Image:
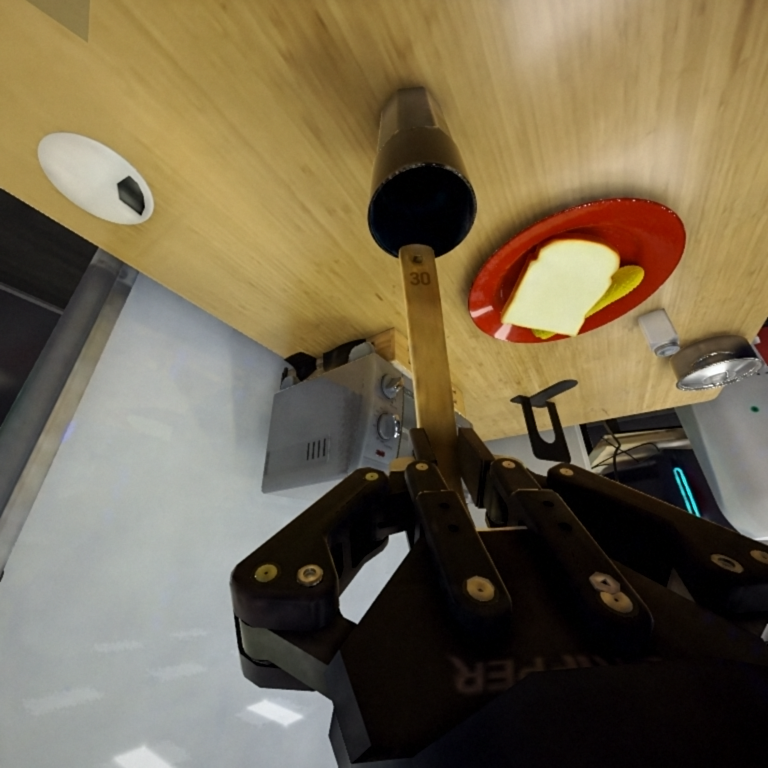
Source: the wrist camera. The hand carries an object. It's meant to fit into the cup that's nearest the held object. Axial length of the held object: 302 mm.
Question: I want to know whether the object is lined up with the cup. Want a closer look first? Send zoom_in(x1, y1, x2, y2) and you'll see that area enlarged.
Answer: zoom_in(270, 150, 540, 420)
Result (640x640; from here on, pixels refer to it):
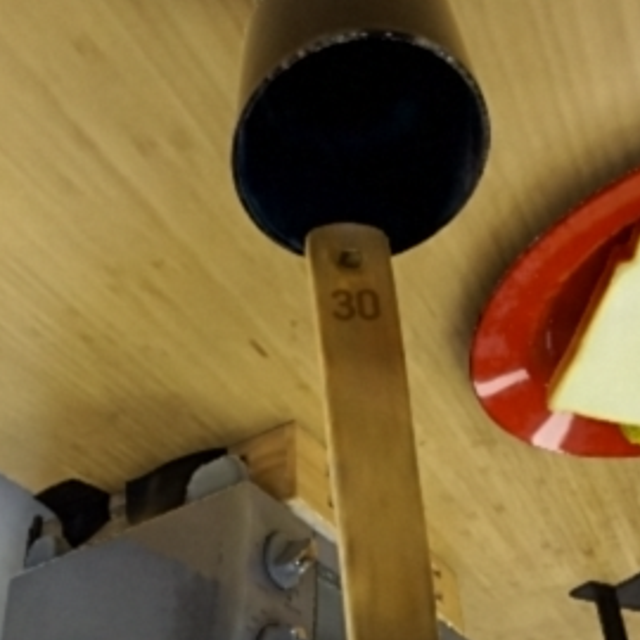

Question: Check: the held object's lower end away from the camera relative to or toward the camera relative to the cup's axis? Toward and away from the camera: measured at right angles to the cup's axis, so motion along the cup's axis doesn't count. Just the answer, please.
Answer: Away

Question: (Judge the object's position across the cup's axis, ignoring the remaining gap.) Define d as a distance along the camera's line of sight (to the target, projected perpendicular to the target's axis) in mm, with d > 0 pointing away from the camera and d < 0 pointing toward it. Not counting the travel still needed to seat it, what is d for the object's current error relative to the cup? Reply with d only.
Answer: 9.6

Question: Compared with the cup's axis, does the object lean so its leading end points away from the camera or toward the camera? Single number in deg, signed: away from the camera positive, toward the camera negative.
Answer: 0

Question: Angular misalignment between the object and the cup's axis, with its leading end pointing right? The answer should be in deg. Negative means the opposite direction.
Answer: -1
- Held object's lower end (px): (343, 232)
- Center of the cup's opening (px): (359, 164)
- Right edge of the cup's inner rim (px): (484, 144)
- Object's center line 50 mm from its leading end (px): (358, 361)
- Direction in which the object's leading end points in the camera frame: [-0.04, -0.89, 0.46]
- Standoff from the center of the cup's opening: 16.6 mm
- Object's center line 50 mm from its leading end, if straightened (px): (354, 361)
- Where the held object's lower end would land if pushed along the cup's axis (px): (339, 195)
